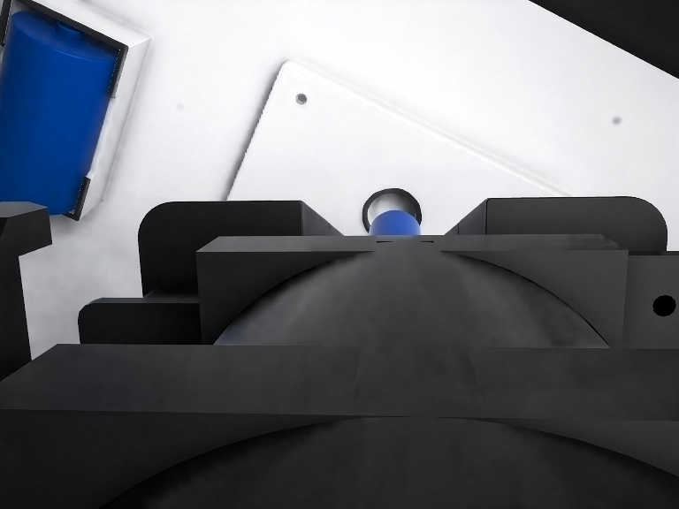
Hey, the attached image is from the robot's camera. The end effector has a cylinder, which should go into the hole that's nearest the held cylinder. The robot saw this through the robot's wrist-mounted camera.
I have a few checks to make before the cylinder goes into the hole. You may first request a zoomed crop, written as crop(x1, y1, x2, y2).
crop(340, 130, 500, 290)
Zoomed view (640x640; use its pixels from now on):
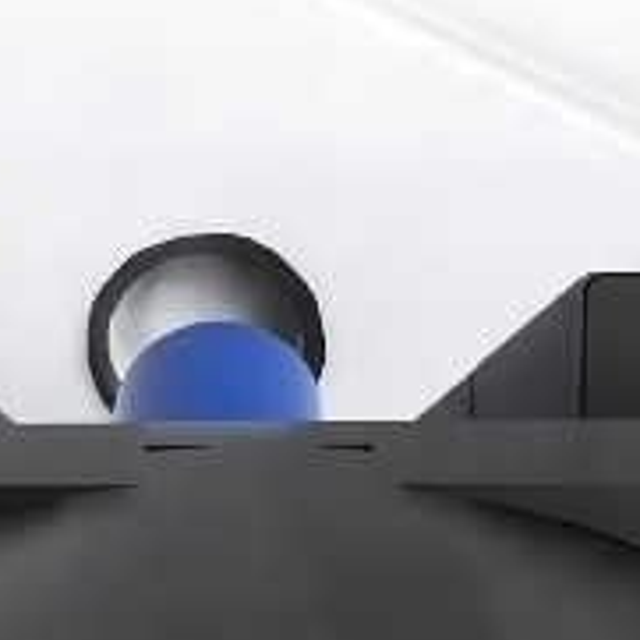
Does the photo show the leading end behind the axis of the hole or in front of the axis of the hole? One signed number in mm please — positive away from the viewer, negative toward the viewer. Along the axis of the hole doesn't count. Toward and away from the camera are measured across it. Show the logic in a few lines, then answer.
Leading end at [218, 414], hole at [205, 344]
Gap along the axis ≈ 25.9 mm
Pushed straight in, it lands at [224, 288]
Its miss has a component of 57.3 px toward the viewer
Scale that way ≈ 10.56 px/mm
Offset = 57.3 / 10.56 = 5.4 mm
So: -5.4
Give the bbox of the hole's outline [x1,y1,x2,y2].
[107, 253, 302, 432]
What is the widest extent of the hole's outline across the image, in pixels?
195 px
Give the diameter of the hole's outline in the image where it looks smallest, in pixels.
178 px
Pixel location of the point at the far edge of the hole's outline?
[199, 433]
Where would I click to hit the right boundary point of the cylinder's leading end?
[322, 419]
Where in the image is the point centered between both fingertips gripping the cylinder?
[237, 569]
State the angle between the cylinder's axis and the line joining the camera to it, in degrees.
25°
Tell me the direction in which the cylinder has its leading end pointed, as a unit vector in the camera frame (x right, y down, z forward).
[0.08, -0.45, 0.89]
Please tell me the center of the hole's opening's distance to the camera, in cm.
22.7 cm
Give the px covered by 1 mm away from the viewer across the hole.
10.4
